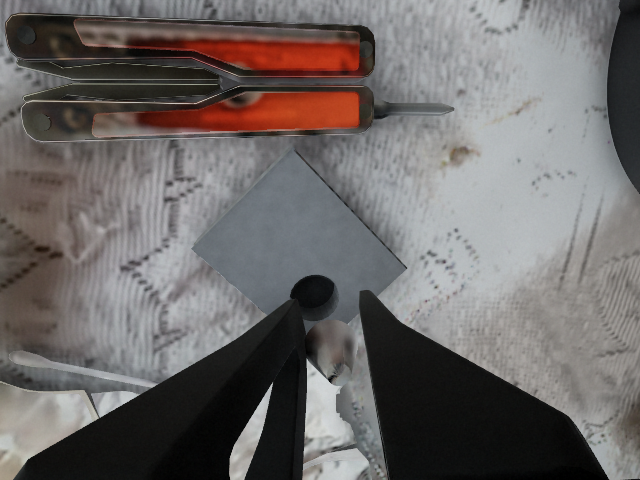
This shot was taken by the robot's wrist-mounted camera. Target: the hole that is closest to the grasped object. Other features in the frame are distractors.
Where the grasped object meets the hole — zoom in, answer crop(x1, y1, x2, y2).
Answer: crop(230, 270, 390, 430)
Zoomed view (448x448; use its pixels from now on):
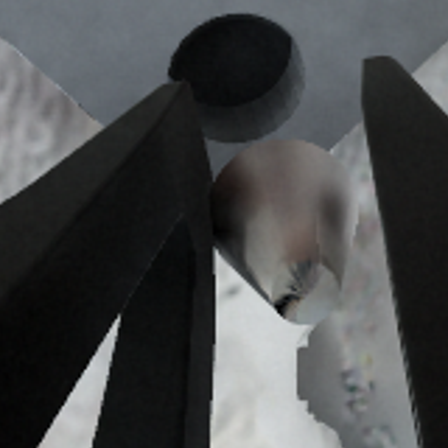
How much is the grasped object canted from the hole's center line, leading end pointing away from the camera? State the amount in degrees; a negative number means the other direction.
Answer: 6
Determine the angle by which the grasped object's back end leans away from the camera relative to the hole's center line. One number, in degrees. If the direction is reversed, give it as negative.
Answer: -6
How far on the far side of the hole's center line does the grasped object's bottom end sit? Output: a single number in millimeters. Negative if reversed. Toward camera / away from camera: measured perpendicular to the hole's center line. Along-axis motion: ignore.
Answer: 3.5
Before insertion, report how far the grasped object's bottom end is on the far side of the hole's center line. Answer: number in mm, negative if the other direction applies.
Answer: 3.5
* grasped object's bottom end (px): (282, 211)
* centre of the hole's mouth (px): (237, 79)
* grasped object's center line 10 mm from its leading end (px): (295, 253)
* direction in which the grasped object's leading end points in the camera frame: [-0.10, -0.15, 0.98]
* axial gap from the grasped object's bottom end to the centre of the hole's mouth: 27.9 mm
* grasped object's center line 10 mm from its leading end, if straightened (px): (298, 263)
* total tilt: 6°
